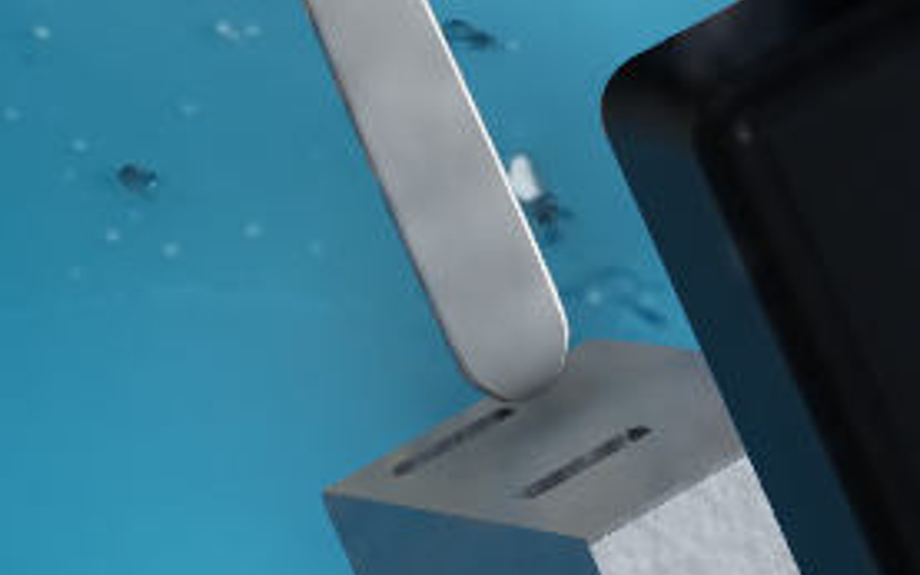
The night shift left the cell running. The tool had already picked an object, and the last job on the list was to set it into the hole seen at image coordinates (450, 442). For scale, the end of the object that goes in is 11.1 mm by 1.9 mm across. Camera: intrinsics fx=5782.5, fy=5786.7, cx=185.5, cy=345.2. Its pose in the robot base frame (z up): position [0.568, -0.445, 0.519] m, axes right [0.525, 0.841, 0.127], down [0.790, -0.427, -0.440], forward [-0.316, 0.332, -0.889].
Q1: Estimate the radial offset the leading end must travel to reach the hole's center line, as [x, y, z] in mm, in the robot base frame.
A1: [-4.0, -6.1, -6.5]
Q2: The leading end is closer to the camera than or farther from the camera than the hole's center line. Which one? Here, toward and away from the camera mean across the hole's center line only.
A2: closer
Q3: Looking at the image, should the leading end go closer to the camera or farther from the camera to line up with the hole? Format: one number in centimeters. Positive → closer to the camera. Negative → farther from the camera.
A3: -0.48
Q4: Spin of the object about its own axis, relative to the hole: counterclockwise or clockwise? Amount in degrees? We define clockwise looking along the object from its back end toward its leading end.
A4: 8.6° clockwise
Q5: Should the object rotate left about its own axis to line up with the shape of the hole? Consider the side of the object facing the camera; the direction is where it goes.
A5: no
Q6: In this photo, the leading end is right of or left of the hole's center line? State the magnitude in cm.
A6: 0.85 cm right
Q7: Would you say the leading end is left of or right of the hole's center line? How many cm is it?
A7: 0.85 cm right
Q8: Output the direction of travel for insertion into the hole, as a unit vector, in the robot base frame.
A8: [0.84, 0.03, -0.54]
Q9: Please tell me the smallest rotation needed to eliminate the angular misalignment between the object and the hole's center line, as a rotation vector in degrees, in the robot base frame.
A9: [-1, -4, -2]
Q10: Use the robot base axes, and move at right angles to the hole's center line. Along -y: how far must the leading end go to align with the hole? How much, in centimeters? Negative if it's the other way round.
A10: 0.61
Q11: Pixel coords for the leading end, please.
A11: [534, 394]
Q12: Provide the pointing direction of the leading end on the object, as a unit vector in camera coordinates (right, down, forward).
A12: [0.40, 0.87, 0.29]
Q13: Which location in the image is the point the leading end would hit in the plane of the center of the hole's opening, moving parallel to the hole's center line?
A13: [544, 417]
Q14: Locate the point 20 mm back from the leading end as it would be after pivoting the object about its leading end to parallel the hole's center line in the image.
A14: [447, 190]
